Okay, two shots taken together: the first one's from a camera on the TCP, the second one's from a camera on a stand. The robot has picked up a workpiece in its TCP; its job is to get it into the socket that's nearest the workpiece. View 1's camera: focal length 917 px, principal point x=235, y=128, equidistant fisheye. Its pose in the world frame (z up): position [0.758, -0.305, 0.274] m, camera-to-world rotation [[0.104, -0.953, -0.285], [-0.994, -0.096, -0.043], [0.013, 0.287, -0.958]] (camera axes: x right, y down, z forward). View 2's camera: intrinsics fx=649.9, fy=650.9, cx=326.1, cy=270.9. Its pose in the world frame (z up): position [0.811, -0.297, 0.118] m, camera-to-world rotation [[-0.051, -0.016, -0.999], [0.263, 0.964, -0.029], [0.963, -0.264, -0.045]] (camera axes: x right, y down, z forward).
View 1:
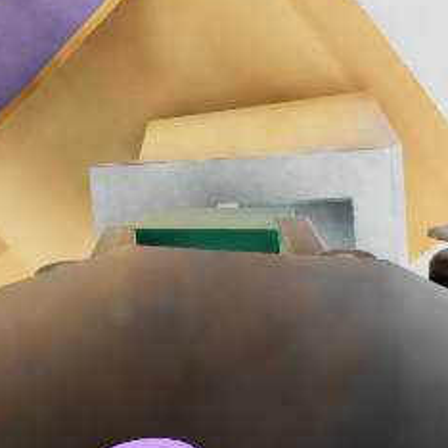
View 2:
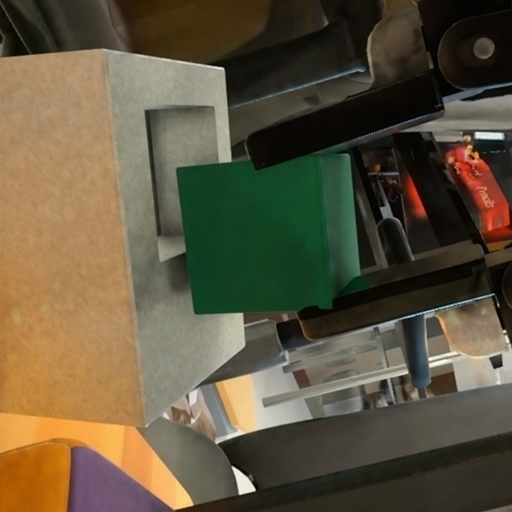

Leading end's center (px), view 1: x=230, y=271
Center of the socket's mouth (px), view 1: x=288, y=267
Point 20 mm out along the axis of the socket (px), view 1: x=270, y=283
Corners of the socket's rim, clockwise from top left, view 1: x=217, y=203, x=353, y=196, x=360, y=332, x=226, y=335
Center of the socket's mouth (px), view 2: x=189, y=178
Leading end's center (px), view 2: x=212, y=234
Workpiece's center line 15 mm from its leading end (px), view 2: x=277, y=229
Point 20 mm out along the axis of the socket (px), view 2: x=274, y=176
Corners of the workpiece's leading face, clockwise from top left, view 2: x=173, y=166, x=230, y=165, x=244, y=288, x=192, y=315
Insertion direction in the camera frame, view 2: [-0.96, -0.02, 0.29]
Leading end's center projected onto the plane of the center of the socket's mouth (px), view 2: x=193, y=234
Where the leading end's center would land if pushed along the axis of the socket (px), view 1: x=235, y=268

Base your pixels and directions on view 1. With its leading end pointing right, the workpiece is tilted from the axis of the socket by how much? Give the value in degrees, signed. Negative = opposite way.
-4

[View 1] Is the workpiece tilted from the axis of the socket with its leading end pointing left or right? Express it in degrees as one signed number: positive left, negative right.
4

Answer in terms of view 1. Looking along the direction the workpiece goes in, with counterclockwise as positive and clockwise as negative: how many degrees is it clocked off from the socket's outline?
-3°

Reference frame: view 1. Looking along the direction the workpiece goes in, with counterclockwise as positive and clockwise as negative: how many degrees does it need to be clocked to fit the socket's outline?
3°

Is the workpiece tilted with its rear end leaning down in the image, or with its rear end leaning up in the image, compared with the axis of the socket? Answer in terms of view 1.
Down

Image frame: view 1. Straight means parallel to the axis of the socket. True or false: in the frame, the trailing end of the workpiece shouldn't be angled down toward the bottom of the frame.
True

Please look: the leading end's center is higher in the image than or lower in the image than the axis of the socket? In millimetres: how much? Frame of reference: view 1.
0.6 mm lower

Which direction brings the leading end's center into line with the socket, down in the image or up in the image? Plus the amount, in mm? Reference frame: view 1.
0.6 mm up
